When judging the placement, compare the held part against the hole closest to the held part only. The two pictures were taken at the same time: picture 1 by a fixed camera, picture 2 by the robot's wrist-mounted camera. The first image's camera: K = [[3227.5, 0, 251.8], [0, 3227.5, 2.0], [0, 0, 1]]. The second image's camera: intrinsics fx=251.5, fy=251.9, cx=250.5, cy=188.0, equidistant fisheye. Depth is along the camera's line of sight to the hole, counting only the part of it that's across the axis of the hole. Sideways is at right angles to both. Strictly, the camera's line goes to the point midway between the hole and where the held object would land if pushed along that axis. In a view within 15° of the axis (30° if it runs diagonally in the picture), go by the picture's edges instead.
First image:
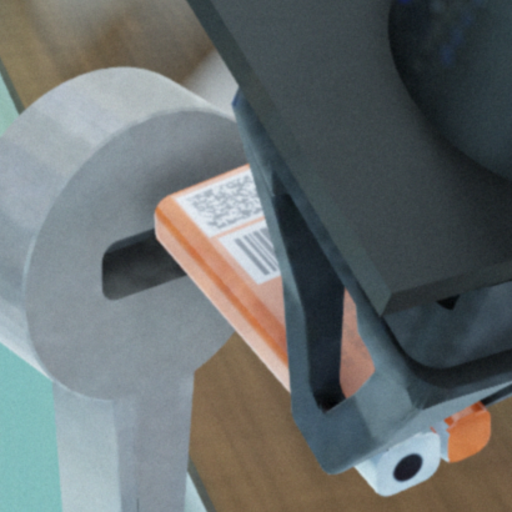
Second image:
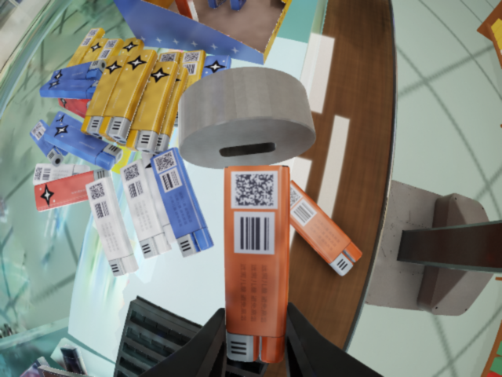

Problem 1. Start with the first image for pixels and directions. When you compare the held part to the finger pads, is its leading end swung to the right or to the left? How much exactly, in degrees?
Right, 1°

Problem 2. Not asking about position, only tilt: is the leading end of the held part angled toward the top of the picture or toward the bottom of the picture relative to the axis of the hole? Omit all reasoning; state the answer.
Up

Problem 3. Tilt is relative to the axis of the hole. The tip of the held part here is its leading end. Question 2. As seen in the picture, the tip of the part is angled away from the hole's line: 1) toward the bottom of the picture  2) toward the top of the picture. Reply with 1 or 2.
2

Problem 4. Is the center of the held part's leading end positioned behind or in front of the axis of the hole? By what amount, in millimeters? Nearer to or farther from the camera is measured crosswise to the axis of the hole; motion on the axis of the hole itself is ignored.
In front, 10 mm

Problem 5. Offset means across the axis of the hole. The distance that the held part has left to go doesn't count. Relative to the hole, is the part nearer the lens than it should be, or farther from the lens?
Nearer

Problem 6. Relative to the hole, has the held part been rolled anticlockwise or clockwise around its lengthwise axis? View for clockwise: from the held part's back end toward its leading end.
Anticlockwise

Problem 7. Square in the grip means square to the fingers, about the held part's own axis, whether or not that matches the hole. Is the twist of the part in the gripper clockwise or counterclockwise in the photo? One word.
counterclockwise

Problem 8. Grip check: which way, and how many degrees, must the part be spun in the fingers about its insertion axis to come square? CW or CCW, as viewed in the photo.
CW 10°
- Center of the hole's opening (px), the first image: (155, 257)
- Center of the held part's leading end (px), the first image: (209, 201)
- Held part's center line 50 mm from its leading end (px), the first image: (343, 349)
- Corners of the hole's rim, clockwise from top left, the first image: (101, 246), (208, 209), (208, 267), (102, 305)
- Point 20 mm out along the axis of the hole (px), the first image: (215, 297)
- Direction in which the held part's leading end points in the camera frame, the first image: [-0.50, -0.50, 0.70]
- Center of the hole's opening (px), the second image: (247, 149)
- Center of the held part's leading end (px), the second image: (257, 167)
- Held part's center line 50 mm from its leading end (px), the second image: (256, 293)
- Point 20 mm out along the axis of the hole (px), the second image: (252, 192)
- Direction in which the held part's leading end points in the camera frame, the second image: [0.00, -1.00, 0.03]
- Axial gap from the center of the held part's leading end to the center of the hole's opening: 14 mm
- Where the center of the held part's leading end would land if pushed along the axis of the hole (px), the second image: (253, 134)
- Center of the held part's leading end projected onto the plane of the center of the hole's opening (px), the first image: (168, 174)
